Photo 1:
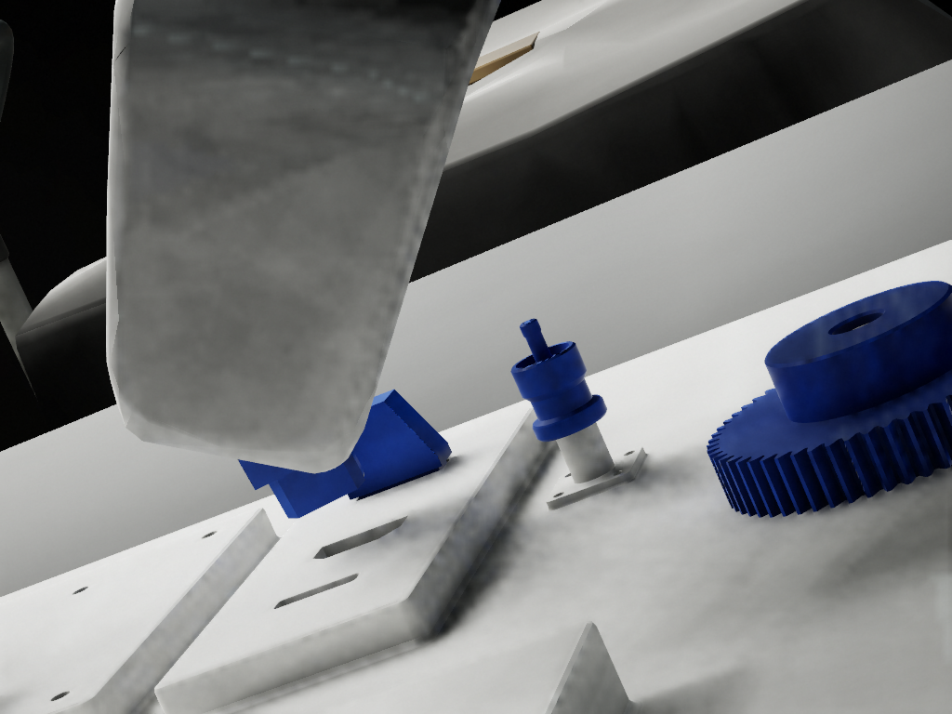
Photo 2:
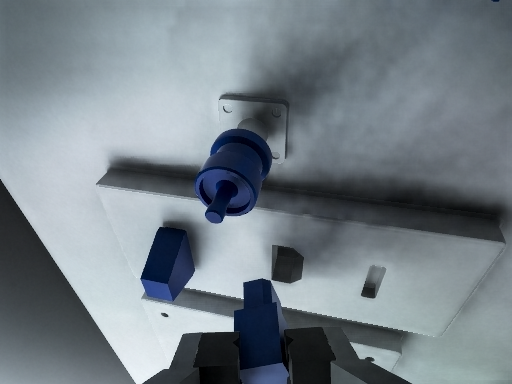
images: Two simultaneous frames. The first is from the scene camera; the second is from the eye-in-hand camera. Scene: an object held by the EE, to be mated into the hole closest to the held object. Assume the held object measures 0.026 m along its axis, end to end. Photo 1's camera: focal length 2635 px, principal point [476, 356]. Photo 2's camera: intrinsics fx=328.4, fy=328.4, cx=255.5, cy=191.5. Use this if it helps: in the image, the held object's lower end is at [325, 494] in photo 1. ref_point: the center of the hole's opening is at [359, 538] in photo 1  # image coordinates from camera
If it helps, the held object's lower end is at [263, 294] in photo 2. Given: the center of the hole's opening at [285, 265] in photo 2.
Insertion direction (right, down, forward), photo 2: [0.23, -0.63, 0.74]
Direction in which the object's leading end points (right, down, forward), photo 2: [-0.04, -0.63, 0.78]
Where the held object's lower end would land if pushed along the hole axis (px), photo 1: [345, 537]
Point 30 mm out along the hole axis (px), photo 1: [294, 395]
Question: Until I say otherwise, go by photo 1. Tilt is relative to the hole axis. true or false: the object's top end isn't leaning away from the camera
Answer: true
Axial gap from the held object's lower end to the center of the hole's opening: 9.1 mm
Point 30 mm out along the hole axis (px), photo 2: [267, 358]
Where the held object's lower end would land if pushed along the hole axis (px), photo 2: [269, 271]
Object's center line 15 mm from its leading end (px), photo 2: [266, 341]
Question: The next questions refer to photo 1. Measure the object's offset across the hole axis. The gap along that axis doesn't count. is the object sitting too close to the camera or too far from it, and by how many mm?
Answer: too far from the camera, 6.8 mm
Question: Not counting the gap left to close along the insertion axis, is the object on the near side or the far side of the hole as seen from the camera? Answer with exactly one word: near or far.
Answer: far
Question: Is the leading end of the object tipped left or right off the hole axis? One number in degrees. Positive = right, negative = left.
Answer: 4
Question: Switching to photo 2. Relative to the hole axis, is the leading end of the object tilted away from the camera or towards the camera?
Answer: Away
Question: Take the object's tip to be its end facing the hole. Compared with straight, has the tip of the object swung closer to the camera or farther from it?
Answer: farther
